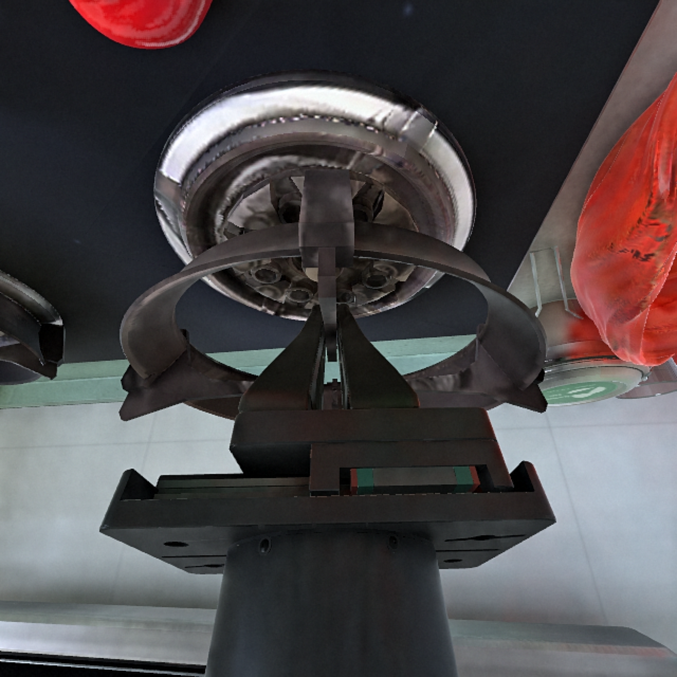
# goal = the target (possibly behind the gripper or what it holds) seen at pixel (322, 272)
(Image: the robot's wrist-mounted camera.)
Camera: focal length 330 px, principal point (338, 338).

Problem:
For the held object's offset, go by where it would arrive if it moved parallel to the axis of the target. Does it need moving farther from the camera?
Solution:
No.

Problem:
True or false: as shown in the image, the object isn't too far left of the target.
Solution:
True
